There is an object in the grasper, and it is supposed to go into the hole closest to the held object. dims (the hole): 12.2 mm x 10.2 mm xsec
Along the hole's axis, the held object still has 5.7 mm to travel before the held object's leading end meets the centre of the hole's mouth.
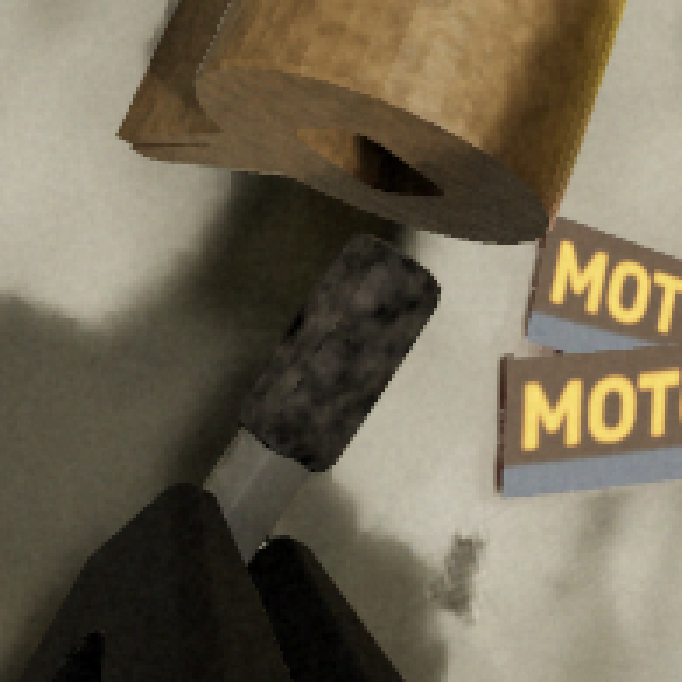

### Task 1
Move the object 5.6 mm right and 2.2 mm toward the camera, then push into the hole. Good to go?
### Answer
Not yet. That move goes the wrong way. Swing the object's back end 10 degrees right and 6 degrees toward the camera, pivoting on its leading end. Move the object 5.6 mm left and 2.2 mm toward the camera. Then slide it straight in.
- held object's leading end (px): (402, 254)
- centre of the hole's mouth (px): (369, 163)
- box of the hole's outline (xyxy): [295, 129, 443, 196]
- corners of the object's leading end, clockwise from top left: (349, 220), (395, 240), (455, 288), (409, 267)
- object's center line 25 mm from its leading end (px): (243, 499)
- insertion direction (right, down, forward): [0.41, -0.89, 0.18]
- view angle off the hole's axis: 74 degrees
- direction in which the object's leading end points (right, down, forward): [0.55, -0.84, 0.05]
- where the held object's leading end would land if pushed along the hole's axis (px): (426, 194)
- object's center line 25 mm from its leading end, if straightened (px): (285, 526)
